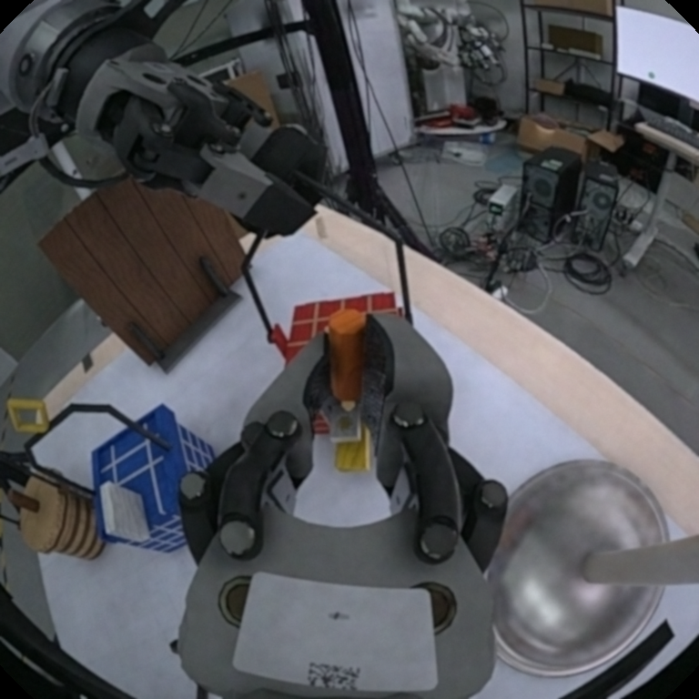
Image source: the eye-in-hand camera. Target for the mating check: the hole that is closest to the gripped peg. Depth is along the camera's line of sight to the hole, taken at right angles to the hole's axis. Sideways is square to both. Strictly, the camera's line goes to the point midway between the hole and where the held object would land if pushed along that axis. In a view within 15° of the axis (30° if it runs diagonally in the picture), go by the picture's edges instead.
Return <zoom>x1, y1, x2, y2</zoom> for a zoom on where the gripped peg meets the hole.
<zoom>300, 350, 400, 450</zoom>
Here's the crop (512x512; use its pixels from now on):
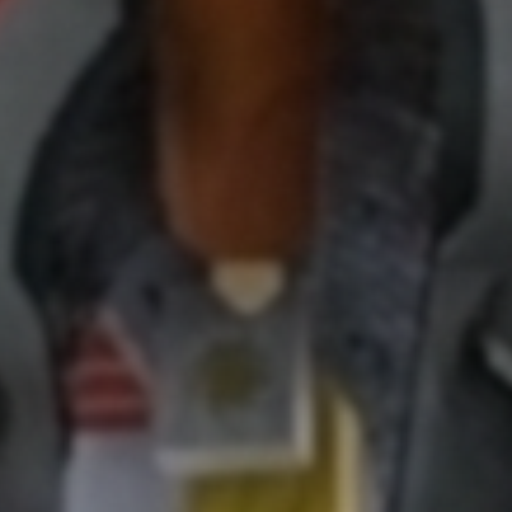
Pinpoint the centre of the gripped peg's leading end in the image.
[247, 296]
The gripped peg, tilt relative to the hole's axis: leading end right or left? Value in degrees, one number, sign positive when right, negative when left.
-13
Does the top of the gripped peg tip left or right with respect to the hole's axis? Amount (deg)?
Right, 13°
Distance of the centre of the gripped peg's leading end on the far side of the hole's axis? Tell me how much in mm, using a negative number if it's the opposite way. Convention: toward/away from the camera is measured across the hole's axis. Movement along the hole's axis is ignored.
-5.5
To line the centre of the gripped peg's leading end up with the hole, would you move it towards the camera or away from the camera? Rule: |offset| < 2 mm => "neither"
Away
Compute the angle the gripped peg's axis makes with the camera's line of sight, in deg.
31°
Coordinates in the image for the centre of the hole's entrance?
[225, 372]
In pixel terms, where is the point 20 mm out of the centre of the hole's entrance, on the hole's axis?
[179, 291]
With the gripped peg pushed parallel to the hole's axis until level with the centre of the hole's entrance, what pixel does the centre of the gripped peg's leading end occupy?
[293, 388]
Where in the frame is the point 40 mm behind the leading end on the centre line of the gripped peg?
[243, 23]
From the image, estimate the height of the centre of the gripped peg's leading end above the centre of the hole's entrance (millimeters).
22.6 mm
